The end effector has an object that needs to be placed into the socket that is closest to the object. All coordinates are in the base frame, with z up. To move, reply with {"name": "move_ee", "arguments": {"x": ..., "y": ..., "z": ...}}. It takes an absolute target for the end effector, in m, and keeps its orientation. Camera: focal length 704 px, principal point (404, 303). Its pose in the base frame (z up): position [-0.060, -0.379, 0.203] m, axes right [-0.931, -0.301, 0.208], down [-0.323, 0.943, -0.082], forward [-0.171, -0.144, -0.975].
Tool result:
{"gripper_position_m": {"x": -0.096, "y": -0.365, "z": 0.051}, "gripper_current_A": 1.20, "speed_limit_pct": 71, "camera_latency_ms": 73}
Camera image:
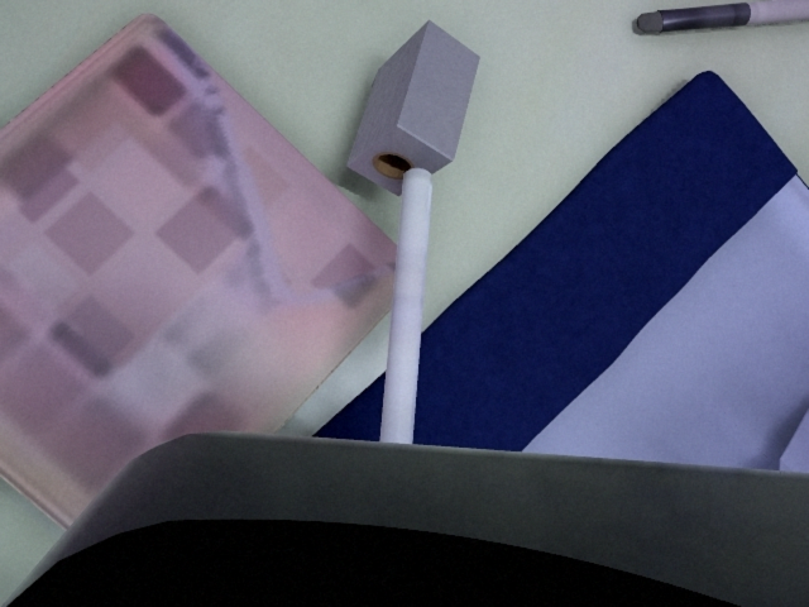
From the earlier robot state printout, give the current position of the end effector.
{"x": -0.096, "y": -0.365, "z": 0.051}
